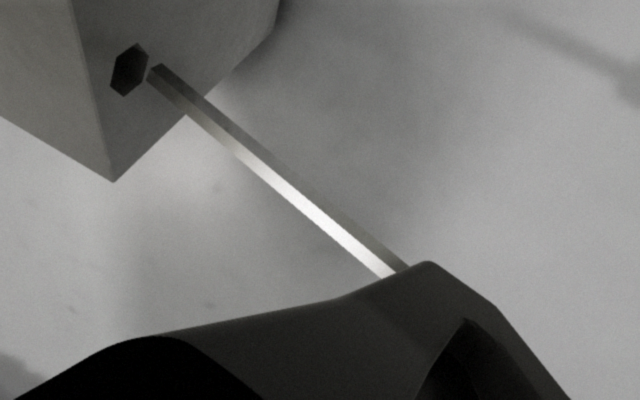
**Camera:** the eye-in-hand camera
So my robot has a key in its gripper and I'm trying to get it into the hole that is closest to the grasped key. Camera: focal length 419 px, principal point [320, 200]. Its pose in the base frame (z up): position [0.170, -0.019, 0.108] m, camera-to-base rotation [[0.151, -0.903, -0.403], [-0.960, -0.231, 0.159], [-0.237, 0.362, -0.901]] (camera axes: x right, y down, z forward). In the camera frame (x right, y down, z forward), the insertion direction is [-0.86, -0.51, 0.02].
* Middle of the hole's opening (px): [130, 70]
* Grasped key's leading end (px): [157, 74]
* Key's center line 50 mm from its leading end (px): [362, 245]
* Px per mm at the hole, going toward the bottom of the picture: 5.4
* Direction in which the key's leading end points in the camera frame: [-0.76, -0.63, 0.18]
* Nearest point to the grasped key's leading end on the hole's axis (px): [146, 80]
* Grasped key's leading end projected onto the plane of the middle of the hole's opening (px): [140, 65]

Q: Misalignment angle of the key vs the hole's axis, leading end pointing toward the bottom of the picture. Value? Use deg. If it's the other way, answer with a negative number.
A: -8

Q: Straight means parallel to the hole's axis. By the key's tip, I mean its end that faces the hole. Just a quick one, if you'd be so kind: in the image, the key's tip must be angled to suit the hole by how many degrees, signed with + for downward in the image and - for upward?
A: +8°

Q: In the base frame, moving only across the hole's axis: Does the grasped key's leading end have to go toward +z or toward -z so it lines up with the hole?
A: +z

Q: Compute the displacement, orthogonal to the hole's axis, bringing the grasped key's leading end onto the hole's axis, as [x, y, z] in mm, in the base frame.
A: [-0.8, 0.3, 2.8]

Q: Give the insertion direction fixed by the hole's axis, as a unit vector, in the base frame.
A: [0.32, 0.95, 0.00]

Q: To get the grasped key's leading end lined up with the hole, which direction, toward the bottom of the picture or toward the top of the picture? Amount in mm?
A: Down, 2 mm

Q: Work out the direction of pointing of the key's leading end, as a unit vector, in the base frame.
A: [0.38, 0.90, -0.21]

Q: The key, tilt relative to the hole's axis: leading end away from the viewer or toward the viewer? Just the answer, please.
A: Away

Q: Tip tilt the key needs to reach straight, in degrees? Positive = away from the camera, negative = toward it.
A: -10°

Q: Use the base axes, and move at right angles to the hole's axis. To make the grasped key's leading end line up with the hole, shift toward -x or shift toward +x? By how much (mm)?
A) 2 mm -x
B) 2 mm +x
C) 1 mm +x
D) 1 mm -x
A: D

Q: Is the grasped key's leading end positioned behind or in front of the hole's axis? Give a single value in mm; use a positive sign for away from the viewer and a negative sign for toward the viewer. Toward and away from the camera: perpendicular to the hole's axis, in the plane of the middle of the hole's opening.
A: +2

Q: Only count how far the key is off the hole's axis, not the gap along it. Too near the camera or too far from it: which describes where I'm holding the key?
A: Too far from it.
